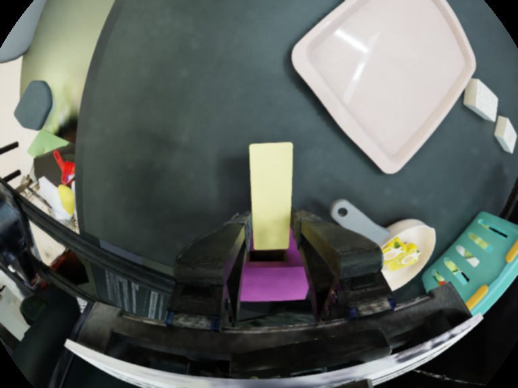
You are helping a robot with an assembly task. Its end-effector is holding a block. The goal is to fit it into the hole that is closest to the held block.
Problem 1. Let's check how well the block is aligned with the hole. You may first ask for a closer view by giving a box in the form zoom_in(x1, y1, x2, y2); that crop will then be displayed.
zoom_in(160, 140, 340, 320)
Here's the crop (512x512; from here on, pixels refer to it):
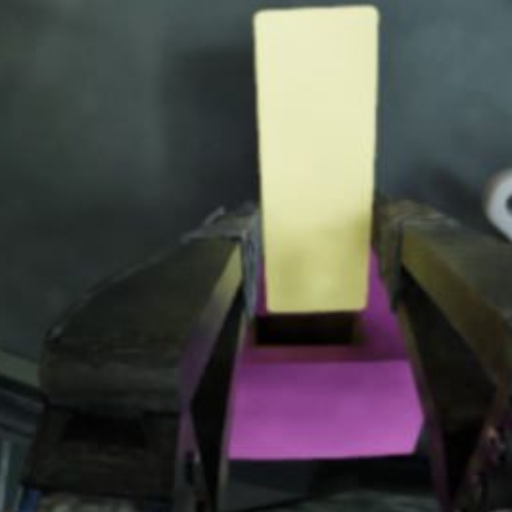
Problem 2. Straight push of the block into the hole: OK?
No. Swing the block's tail end 3.6° right and 5.4° toward the camera, pivoting on its leading end. Shift the block 2.0 mm left and 1.6 mm toward the camera. Then push it straight in.
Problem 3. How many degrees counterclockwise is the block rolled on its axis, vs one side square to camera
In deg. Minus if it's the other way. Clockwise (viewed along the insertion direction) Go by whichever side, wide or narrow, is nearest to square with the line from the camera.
2.8
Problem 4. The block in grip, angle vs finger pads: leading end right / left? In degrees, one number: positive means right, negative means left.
0.4
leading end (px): (315, 302)
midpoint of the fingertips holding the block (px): (315, 206)
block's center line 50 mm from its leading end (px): (315, 121)
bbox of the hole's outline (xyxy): [255, 314, 359, 345]
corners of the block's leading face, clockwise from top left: (268, 293), (361, 290), (366, 311), (267, 314)
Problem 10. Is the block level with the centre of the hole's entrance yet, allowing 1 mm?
no
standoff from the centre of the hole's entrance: 8.7 mm
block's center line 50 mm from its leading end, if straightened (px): (328, 129)
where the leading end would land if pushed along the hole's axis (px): (314, 326)
